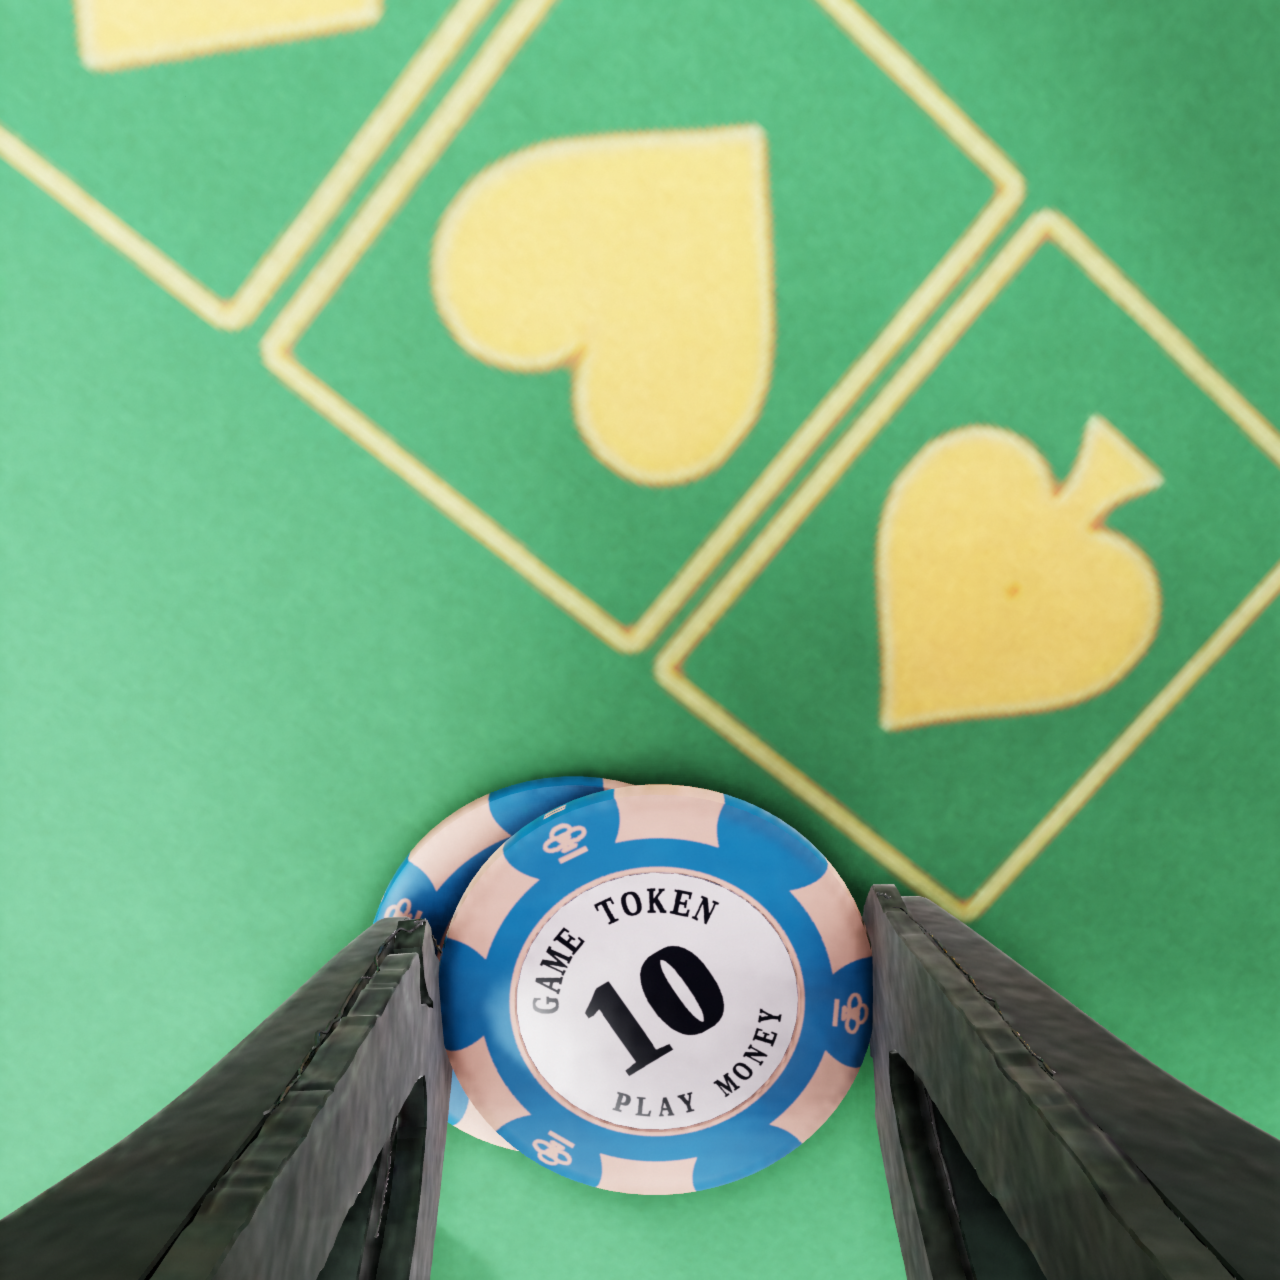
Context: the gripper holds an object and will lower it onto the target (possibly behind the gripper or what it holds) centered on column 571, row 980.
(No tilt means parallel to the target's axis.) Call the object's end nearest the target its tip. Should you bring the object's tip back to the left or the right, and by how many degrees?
The left, 4°
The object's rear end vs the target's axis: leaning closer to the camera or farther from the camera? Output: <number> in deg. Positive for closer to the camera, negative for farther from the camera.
0
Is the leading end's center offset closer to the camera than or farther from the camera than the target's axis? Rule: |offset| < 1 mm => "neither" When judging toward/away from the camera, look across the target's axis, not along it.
closer
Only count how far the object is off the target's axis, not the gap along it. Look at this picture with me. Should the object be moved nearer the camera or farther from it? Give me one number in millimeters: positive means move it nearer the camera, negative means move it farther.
-1.5 mm
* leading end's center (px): [656, 985]
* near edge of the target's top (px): [551, 787]
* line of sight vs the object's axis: 30°
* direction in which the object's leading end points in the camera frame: [-0.01, -0.19, 0.98]
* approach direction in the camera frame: [-0.07, -0.20, 0.98]
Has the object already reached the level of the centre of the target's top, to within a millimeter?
no
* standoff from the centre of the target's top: 5.3 mm
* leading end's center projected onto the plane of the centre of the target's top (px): [651, 957]
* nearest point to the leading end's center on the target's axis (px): [571, 1010]
